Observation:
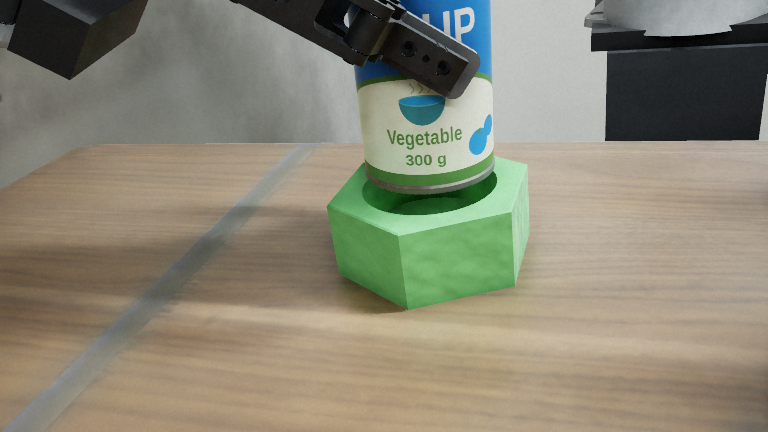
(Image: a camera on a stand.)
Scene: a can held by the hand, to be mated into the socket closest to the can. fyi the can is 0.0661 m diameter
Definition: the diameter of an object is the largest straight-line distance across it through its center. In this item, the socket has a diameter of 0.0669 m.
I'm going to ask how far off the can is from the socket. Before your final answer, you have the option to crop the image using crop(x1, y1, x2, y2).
crop(330, 0, 640, 310)
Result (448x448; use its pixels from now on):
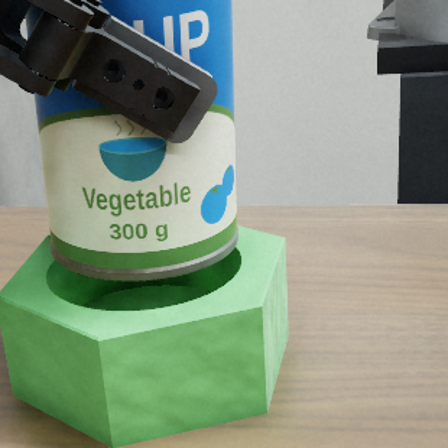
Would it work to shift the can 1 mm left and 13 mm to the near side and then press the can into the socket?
Yes. It's already straight, so go ahead.
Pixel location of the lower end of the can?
[143, 240]
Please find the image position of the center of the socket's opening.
[142, 265]
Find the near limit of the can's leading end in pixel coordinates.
[148, 280]
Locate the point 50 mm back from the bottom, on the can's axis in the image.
[134, 100]
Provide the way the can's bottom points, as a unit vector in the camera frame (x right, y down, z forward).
[0.09, 0.89, 0.46]
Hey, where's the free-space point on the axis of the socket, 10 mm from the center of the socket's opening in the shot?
[139, 238]
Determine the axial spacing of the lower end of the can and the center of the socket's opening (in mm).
4 mm
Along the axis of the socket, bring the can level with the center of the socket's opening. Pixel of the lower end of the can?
[144, 249]
